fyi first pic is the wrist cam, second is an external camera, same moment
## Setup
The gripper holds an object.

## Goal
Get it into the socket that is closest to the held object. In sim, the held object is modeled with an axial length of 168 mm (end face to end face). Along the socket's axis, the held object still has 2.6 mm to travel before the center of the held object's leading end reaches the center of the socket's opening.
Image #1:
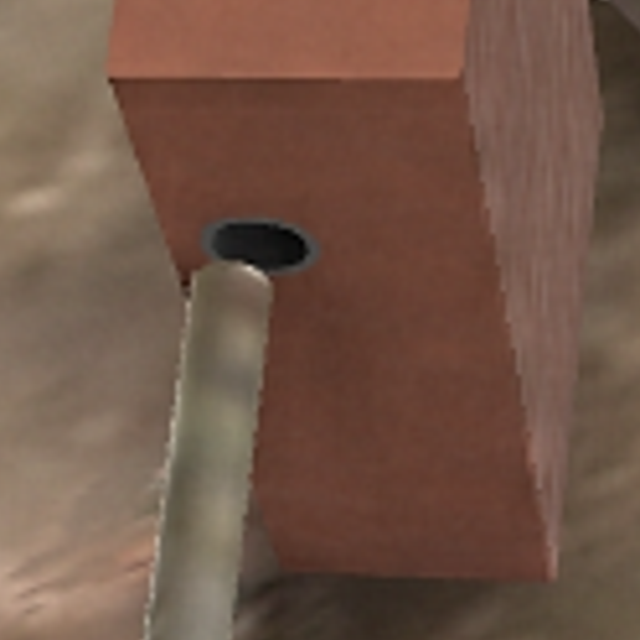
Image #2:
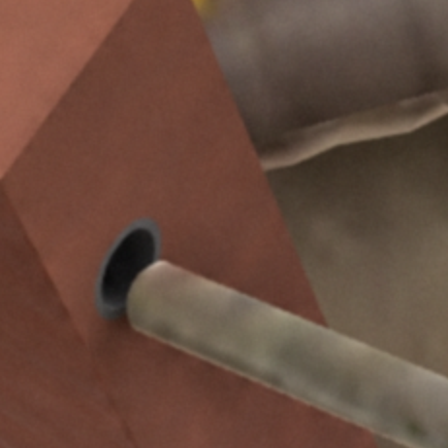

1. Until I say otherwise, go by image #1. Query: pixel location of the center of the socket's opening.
(259, 246)

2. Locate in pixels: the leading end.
(233, 276)

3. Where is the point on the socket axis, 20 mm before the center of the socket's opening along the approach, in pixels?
(223, 513)

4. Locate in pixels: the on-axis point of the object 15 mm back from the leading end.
(203, 474)

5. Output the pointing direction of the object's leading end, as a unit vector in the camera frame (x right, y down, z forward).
[0.14, -0.94, 0.32]

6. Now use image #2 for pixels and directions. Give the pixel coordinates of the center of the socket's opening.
(128, 269)

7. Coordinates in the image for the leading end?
(143, 292)

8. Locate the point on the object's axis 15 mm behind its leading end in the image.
(304, 364)

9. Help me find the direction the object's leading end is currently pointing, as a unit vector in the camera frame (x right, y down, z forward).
[-0.77, -0.34, 0.55]

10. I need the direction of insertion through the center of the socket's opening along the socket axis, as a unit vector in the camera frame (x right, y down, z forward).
[-0.78, -0.34, 0.53]

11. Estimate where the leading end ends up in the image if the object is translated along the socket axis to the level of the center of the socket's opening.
(116, 280)

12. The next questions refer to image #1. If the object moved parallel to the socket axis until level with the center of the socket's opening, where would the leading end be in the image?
(237, 242)

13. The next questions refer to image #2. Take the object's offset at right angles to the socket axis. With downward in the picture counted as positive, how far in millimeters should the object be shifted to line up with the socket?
-1.2 mm

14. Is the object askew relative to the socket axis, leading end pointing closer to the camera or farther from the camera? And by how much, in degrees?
1° farther

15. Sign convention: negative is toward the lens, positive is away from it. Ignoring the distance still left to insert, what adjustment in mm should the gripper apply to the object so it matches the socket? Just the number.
1.0

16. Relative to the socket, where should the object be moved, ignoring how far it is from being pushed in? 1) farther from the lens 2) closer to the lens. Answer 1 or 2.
1
